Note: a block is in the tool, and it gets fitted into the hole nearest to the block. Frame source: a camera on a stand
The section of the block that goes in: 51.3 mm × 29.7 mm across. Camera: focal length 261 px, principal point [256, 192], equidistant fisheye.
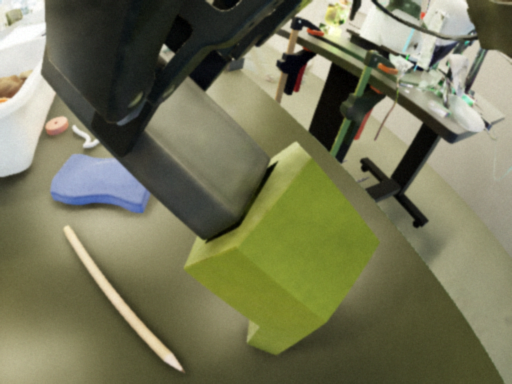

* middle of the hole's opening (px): [243, 200]
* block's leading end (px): [240, 199]
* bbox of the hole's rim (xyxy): [203, 159, 279, 245]
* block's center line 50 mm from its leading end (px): [169, 130]
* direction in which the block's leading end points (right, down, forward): [0.69, 0.68, 0.25]
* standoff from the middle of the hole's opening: 2 mm
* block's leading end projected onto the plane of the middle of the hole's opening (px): [243, 201]
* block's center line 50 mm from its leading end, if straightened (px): [170, 129]
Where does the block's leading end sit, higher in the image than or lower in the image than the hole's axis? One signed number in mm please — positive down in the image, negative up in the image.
0
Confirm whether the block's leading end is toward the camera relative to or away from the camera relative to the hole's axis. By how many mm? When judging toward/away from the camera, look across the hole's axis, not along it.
Unclear from this view: somewhere between 6 mm toward and 5 mm away. A closer look or another angle would help.
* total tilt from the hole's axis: 1°
